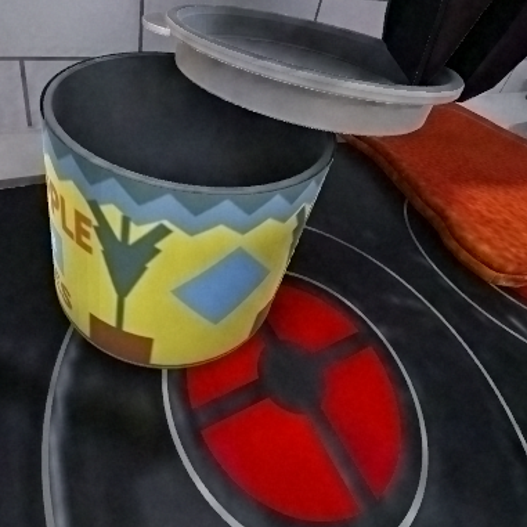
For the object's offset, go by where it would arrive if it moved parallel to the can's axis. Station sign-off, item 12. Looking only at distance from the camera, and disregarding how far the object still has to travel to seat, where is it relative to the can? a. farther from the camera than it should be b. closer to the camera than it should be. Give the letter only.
a
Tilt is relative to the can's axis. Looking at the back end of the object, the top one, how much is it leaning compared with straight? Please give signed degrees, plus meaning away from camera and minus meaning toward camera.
+4°
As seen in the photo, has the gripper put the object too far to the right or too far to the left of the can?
It has put it too far to the right.
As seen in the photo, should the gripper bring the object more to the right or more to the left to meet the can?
It should bring it more to the left.
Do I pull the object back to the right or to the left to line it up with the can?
left
